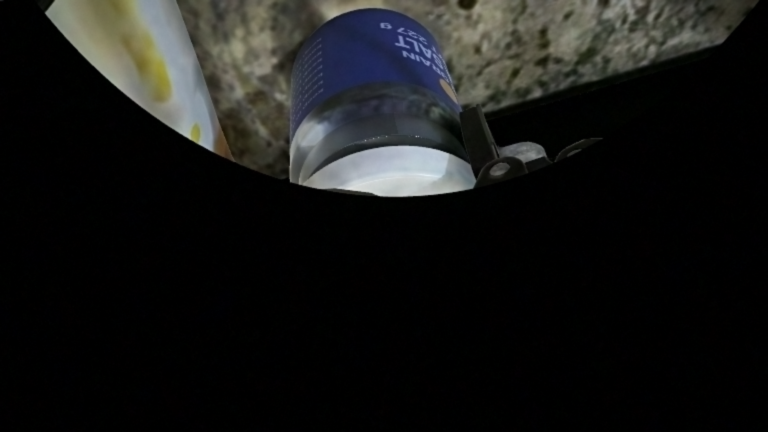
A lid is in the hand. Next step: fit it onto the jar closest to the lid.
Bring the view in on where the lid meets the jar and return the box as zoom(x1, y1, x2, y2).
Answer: zoom(190, 52, 570, 432)
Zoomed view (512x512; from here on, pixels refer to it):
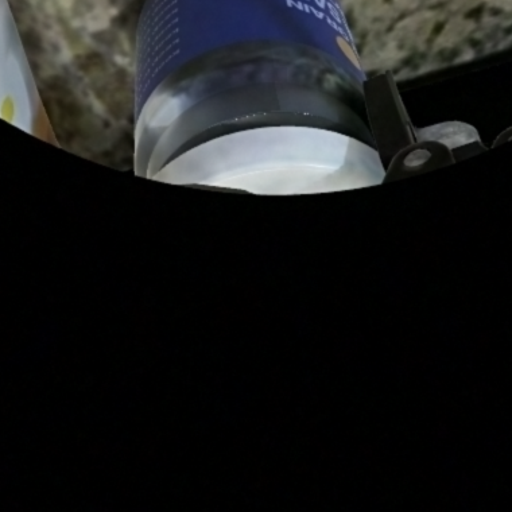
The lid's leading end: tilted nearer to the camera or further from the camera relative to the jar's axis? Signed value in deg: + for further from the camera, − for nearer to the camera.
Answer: -4
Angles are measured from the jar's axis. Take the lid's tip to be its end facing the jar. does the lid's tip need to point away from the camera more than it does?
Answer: yes
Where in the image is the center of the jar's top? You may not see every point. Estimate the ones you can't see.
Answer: (269, 212)
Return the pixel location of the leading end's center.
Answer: (271, 232)
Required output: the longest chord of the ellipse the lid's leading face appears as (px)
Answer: 282 px
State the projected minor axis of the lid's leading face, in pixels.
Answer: 186 px
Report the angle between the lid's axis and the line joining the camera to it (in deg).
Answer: 49 degrees
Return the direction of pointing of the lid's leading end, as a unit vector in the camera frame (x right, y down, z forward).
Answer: [-0.11, -0.73, 0.67]
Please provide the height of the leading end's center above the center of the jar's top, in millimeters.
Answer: 6.3 mm
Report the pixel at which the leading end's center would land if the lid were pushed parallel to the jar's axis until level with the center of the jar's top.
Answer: (268, 214)
